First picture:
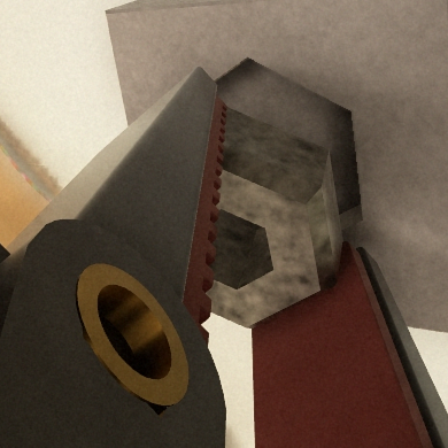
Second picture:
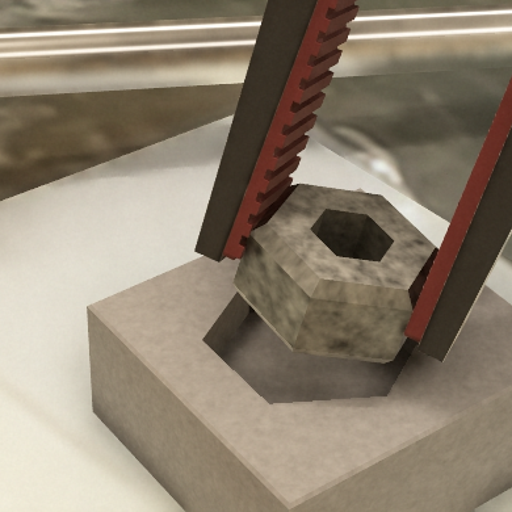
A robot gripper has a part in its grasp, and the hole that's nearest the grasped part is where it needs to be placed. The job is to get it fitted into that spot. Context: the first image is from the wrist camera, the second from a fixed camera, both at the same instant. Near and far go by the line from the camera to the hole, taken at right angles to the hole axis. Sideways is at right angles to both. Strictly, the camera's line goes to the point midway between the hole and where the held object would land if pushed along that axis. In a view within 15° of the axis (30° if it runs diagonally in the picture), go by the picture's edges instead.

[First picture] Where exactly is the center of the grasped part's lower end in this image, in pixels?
[249, 193]
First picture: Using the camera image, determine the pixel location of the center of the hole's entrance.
[262, 163]
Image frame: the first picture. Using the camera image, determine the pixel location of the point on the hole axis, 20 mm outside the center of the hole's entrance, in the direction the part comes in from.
[212, 213]
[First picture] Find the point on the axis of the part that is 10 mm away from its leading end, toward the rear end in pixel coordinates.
[235, 228]
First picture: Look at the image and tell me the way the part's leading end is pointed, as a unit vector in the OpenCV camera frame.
[0.23, -0.39, 0.89]
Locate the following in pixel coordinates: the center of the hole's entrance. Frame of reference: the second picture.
[315, 332]
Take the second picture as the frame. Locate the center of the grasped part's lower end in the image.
[327, 304]
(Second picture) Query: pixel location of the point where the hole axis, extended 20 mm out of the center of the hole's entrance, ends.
[319, 244]
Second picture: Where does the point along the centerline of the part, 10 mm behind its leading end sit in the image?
[343, 260]
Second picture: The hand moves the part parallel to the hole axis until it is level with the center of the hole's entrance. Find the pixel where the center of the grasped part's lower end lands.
[325, 338]
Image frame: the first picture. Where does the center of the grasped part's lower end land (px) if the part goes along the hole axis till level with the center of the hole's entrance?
[267, 174]
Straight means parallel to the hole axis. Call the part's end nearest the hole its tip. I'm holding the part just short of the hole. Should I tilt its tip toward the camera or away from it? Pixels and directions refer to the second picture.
Away from the camera.
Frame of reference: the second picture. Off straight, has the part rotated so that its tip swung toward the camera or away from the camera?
Toward the camera
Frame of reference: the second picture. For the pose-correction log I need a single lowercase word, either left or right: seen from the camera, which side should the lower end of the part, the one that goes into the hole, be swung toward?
right
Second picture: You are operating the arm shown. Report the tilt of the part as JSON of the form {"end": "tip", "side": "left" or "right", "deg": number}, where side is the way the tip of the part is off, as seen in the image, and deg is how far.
{"end": "tip", "side": "left", "deg": 13}
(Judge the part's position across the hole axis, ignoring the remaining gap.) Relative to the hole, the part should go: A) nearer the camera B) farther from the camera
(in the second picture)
B
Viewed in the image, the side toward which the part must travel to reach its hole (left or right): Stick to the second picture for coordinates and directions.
Left
